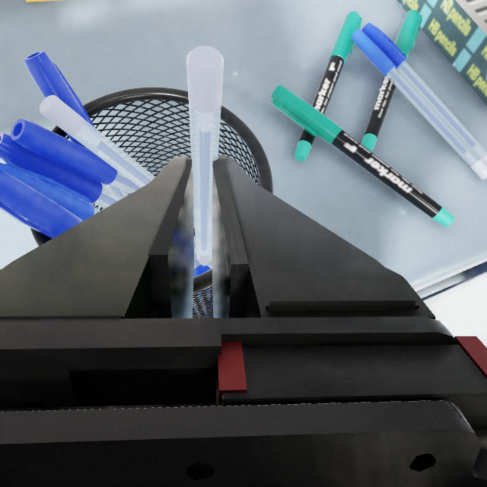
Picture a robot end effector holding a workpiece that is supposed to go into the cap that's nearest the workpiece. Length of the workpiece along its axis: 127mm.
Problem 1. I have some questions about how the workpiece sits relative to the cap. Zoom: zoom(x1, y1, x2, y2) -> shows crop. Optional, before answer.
zoom(160, 220, 260, 320)
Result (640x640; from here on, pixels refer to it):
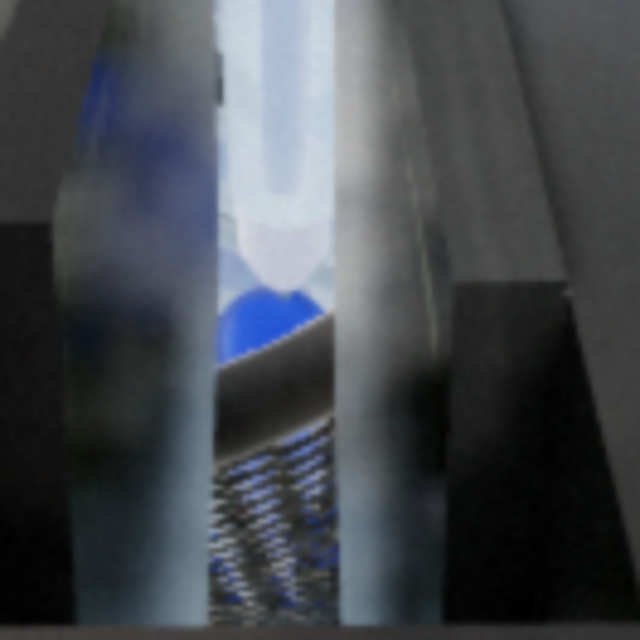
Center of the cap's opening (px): [272, 343]
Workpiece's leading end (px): [283, 299]
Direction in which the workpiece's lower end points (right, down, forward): [-0.09, 0.38, 0.92]
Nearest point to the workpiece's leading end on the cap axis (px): [272, 335]
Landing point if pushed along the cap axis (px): [283, 307]
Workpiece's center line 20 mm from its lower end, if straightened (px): [282, 201]
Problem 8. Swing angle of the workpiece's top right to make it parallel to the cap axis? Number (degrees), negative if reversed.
0
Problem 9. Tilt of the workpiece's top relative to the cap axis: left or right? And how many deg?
0°
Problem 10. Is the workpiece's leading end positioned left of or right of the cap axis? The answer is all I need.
Right
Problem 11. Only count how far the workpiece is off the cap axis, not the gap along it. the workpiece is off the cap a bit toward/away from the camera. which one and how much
away, 2.9 mm
